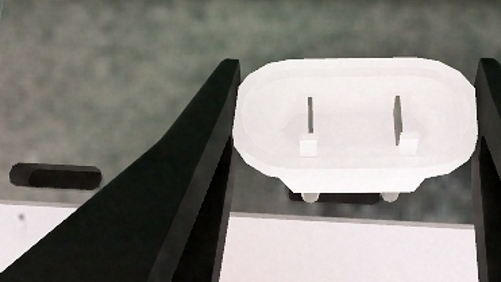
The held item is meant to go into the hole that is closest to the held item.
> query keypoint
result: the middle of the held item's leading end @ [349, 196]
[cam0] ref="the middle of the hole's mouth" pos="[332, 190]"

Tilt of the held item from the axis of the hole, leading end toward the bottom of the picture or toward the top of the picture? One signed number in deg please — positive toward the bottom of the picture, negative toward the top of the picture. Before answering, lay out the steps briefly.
Leading end at [349, 196]
30 mm back along its center line: [354, 133]
If it were straight, that would be at [349, 183]
The difference has a component of 50.8 px toward the top of the picture
At about 5.17 px/mm, that's 50.8 / 5.17 = 9.8 mm
Its back end leans asin(9.8 / 30) = 19° that way, so its leading end points toward the bottom of the picture
Final answer: +19
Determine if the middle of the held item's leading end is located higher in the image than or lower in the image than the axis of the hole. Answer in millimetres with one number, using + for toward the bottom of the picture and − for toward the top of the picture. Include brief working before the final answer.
Leading end at [349, 196], hole at [332, 190]
Gap along the axis ≈ 13.5 mm
Pushed straight in, it lands at [350, 201]
Its miss has a component of 11.3 px toward the bottom of the picture
Scale that way ≈ 4.26 px/mm
Offset = 11.3 / 4.26 = 2.7 mm
Final answer: +2.7
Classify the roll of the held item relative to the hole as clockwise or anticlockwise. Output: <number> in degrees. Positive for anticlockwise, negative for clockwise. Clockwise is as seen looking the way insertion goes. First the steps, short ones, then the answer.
Across its leading end, its midline runs from [303, 197] to [396, 196]
Matched to the hole, that would run from [303, 194] to [396, 199]
So it's rolled about 4° anticlockwise
Final answer: +4
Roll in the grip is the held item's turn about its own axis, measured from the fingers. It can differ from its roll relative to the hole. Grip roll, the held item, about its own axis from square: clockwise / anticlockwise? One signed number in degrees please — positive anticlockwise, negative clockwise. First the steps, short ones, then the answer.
Across its leading end, its midline runs from [303, 197] to [396, 196]
Square in the fingers, that would run from [303, 194] to [396, 199]
So it's rolled about 4° anticlockwise
Final answer: +4
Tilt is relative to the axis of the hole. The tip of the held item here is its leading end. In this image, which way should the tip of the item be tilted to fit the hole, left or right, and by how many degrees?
Right, 2 degrees
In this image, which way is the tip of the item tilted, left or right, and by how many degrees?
Left, 2 degrees
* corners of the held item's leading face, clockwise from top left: [303, 189], [396, 188], [397, 204], [303, 205]
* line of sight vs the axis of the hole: 5 deg
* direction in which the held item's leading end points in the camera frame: [0.03, 0.58, 0.82]
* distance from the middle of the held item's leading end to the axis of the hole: 4.8 mm
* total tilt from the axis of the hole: 19 deg
